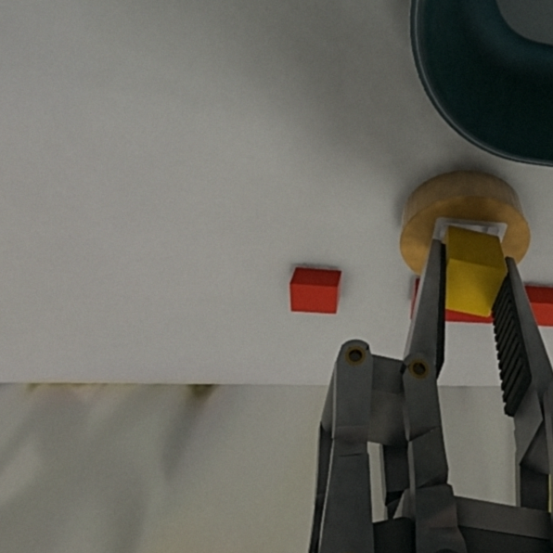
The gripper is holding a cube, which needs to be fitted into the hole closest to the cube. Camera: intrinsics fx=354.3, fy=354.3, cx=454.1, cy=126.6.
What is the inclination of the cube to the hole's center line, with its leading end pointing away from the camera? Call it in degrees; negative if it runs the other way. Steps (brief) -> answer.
If it were straight, the cube would be seen about 51° from end-on
It's seen about 39° from end-on
Its back end leans 51 - 39 = 12° nearer to the camera, so its leading end points further from the camera
=> 12
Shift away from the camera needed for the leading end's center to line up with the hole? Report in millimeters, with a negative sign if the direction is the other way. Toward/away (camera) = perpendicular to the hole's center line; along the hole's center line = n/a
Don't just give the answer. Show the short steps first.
Leading end at (466, 252), hole at (465, 245)
Gap along the axis ≈ 6.0 mm
Pushed straight in, it lands at (465, 243)
Its miss has a component of 2.6 px nearer to the camera
Scale that way ≈ 1.23 px/mm
Offset = 2.6 / 1.23 = 2.1 mm
=> 2.1
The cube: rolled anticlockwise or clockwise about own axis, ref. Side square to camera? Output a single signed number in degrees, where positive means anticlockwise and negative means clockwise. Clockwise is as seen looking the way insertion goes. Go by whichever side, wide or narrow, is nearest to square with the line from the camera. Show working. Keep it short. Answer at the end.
Across its leading end, its midline runs from (440, 246) to (491, 257)
Square to the camera, that would run from (439, 254) to (492, 249)
So it's rolled about 21° clockwise
=> -21
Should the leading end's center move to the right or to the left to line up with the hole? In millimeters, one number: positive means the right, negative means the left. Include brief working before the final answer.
Leading end at (466, 252), hole at (465, 245)
Gap along the axis ≈ 6.0 mm
Pushed straight in, it lands at (465, 243)
Its miss has a component of 0.2 px to the left
Scale that way ≈ 1.79 px/mm
Offset = 0.2 / 1.79 = 0.1 mm
=> 0.1
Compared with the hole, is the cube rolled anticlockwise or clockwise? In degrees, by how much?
clockwise, 6°
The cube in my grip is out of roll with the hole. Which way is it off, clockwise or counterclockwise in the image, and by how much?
Clockwise, by 6°.
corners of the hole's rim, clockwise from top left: (442, 222), (500, 227), (486, 267), (433, 263)
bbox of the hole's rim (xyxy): [433, 222, 500, 267]
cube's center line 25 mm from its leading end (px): (469, 286)
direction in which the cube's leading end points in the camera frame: [-0.03, -0.33, 0.94]
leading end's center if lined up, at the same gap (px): (466, 254)
